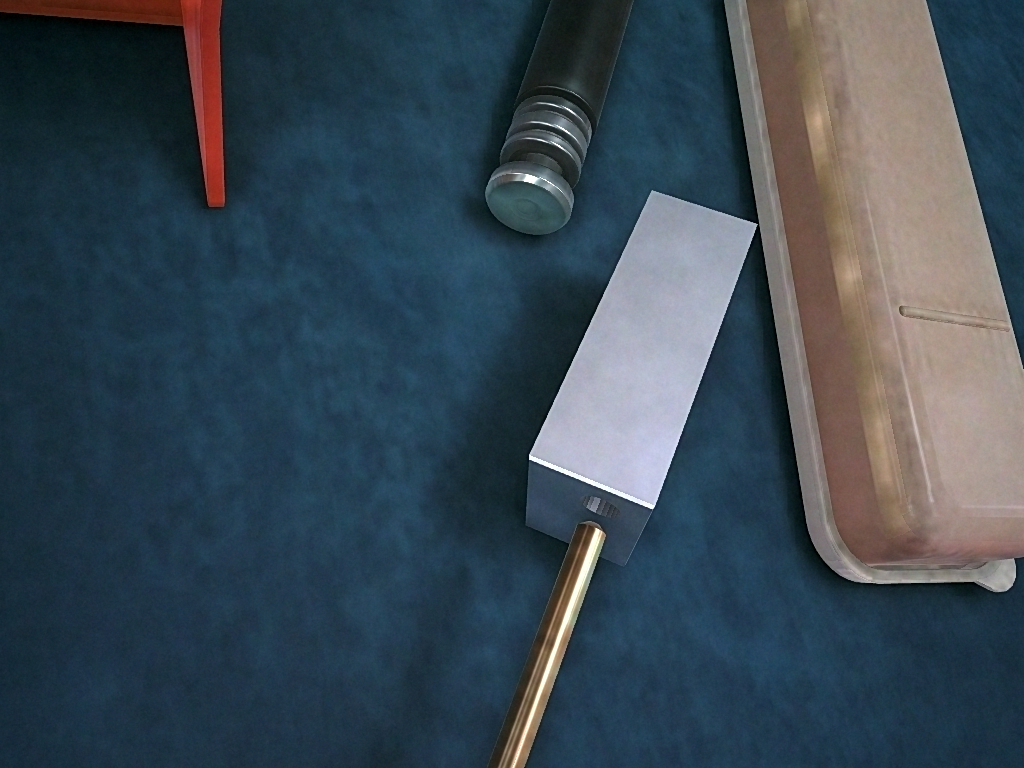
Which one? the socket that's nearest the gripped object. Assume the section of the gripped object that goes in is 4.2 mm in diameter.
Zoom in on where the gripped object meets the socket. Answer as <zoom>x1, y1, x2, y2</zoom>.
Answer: <zoom>400, 430, 680, 710</zoom>
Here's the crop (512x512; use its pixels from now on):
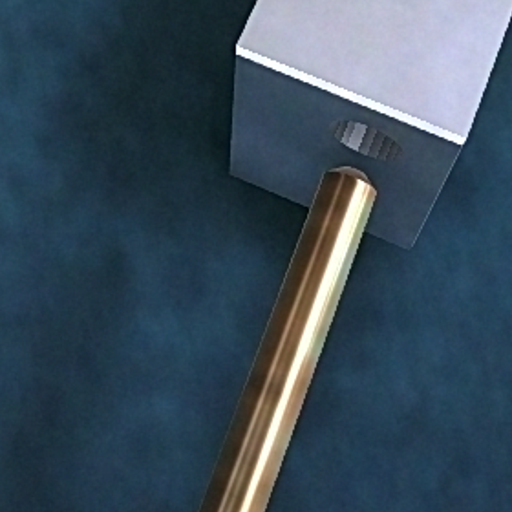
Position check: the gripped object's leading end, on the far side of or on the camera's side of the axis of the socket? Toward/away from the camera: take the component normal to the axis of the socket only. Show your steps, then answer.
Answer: Leading end at (354, 171), socket at (366, 140)
Gap along the axis ≈ 3.9 mm
Pushed straight in, it lands at (372, 126)
Its miss has a component of 15.8 px towards the camera
Scale that way ≈ 4.54 px/mm
Offset = 15.8 / 4.54 = 3.5 mm
Answer: Camera's side
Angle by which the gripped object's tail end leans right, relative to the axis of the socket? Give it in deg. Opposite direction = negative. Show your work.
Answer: Leading end at (354, 171)
20 mm back along its center line: (259, 433)
If it were straight, that would be at (251, 428)
The difference has a component of 9.3 px right
At about 14.65 px/mm, that's 9.3 / 14.65 = 0.6 mm
Its tail end leans asin(0.6 / 20) = 2° that way, so its leading end points left
Answer: 2
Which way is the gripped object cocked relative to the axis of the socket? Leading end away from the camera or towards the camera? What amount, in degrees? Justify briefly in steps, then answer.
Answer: If it were straight, the gripped object would be seen about 71° from end-on
It's seen about 75° from end-on
Its tail end leans 75 - 71 = 4° away from the camera, so its leading end points towards the camera
Answer: 4° towards
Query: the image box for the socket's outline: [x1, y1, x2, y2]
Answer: [328, 120, 404, 160]
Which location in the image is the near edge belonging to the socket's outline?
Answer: (371, 127)
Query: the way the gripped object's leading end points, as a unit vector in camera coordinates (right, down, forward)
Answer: [0.37, -0.84, 0.39]
